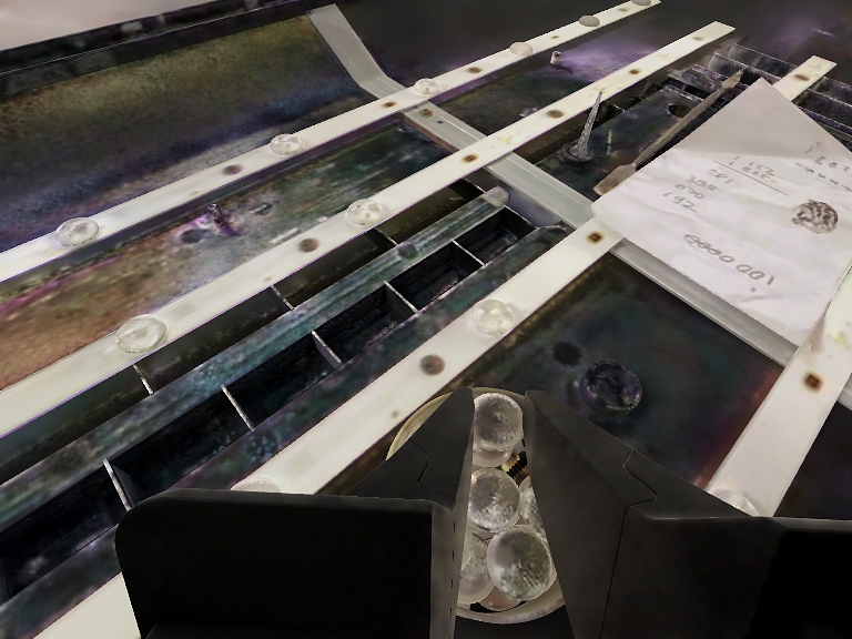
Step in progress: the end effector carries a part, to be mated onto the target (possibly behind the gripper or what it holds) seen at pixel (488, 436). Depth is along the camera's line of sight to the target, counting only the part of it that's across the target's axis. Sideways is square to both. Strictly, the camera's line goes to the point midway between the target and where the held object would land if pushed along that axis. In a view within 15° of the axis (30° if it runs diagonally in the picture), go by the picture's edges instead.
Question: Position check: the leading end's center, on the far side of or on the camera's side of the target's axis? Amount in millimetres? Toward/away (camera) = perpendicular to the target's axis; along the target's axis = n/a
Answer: 0.1 mm to the far side
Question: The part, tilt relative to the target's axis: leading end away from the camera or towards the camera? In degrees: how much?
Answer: 6 degrees away
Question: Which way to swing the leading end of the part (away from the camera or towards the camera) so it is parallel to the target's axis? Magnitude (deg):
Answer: 6 degrees towards
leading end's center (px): [494, 422]
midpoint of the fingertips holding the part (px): [493, 408]
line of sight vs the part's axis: 19 degrees
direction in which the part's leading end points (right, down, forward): [0.01, 0.50, 0.86]
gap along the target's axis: 10.3 mm
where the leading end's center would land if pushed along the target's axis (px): [488, 436]
